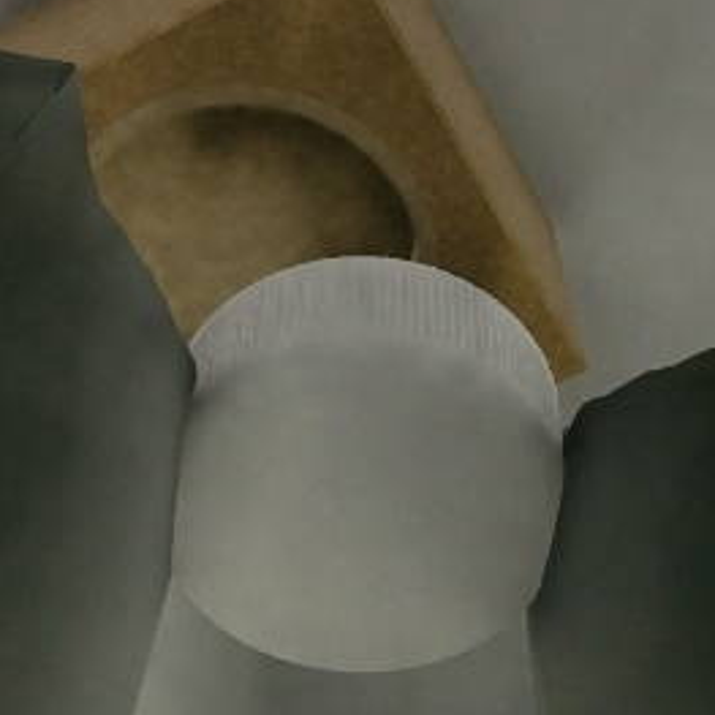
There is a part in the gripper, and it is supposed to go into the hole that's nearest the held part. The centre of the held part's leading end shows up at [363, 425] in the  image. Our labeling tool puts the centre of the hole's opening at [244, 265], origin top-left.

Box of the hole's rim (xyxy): [69, 104, 418, 408]
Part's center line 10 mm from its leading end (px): [361, 513]
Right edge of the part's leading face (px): [557, 438]
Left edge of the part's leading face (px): [167, 412]
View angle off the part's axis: 35 deg
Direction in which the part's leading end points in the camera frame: [0.00, -0.50, 0.87]
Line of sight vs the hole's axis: 30 deg
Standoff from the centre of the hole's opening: 20.1 mm
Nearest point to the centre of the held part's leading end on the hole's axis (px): [225, 403]
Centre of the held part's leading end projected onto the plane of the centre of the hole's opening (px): [362, 286]
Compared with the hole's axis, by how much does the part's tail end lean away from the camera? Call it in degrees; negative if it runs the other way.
0
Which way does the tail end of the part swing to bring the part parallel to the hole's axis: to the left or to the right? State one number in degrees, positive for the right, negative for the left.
1
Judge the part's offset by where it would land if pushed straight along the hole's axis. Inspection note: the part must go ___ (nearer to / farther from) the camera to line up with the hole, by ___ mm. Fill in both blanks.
Nearer to, 1.3 mm
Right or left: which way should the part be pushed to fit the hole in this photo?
It should be pushed to the left.
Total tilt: 1 deg
